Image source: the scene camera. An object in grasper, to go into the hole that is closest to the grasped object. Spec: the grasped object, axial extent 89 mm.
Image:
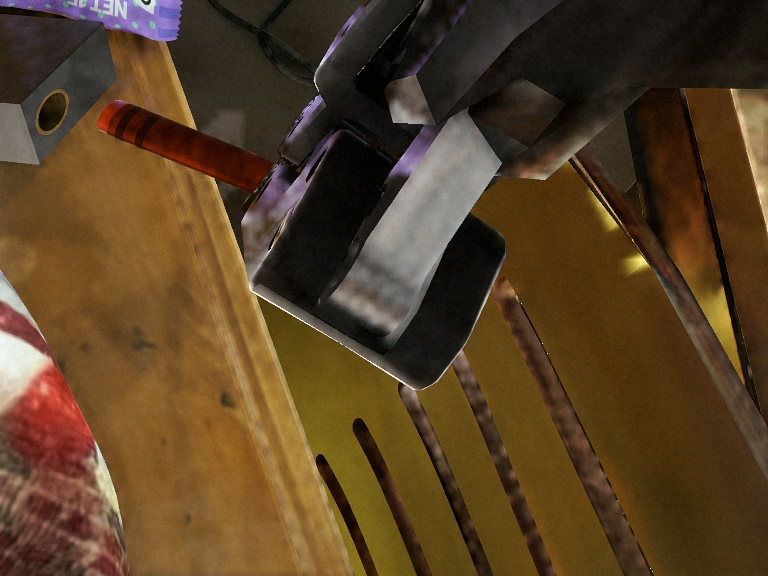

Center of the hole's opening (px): (52, 111)
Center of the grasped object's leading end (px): (108, 114)
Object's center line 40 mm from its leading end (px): (258, 175)
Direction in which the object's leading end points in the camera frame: [-0.92, -0.38, 0.09]
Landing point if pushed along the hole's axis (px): (65, 110)
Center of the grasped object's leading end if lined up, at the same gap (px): (96, 116)
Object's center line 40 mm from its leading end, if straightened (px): (264, 129)
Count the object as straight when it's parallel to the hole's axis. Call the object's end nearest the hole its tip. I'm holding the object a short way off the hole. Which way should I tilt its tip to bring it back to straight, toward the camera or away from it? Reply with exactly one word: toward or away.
away
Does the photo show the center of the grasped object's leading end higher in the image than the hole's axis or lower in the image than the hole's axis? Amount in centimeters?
Higher, 0.1 cm
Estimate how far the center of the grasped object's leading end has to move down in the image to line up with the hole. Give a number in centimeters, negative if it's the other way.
0.1
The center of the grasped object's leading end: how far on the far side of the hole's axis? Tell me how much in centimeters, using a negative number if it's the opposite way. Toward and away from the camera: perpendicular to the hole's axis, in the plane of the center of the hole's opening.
0.5
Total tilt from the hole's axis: 16 degrees
